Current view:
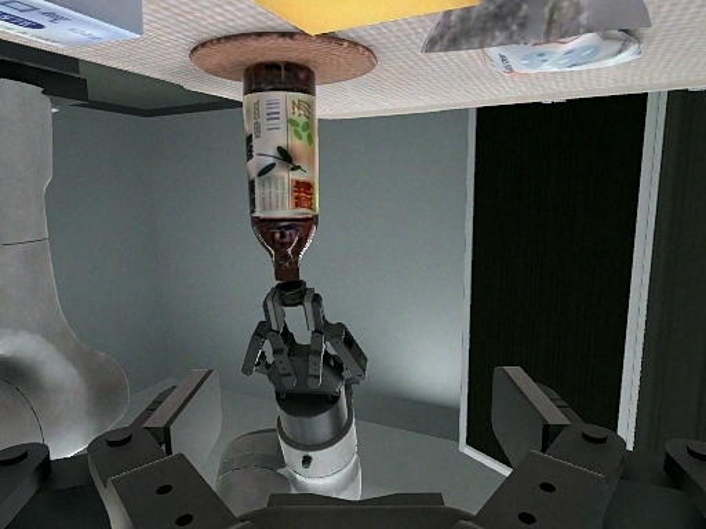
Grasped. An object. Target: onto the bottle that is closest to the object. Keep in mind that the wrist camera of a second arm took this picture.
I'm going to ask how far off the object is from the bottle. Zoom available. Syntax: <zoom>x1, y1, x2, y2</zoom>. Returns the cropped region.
<zoom>230, 220, 370, 360</zoom>
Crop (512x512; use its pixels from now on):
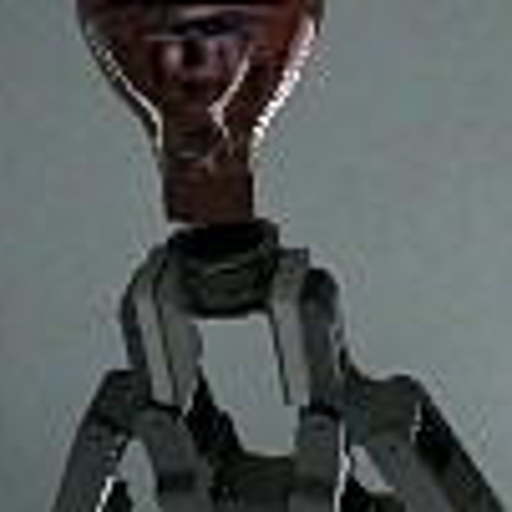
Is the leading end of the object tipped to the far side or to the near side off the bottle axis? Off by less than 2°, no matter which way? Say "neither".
near side
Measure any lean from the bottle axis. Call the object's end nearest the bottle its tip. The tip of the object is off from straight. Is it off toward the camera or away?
toward
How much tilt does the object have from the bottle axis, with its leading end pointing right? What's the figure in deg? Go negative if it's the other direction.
-5
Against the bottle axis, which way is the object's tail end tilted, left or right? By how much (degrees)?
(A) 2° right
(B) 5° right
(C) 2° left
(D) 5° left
B
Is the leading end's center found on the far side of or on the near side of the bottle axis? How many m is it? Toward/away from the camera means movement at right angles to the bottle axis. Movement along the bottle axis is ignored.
Can't tell exactly from this view: probably between 0.022 m to the near side and 0.006 m to the far side. A closer look or another angle would help.
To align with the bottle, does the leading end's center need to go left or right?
left
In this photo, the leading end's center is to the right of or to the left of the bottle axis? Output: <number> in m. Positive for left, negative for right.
-0.003
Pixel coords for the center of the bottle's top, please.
(208, 215)
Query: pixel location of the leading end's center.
(222, 239)
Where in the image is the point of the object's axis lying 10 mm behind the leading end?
(227, 274)
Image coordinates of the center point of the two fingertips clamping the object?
(225, 285)
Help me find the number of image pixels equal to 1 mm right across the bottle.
4.0
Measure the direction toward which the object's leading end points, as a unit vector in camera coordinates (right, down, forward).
[-0.07, -0.92, -0.38]
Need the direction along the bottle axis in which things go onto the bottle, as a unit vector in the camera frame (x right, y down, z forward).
[-0.01, -0.99, -0.17]
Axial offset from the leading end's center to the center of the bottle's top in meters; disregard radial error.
0.007 m
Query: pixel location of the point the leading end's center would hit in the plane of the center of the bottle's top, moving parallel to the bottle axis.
(221, 214)
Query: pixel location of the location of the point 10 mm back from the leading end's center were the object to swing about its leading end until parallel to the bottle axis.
(223, 277)
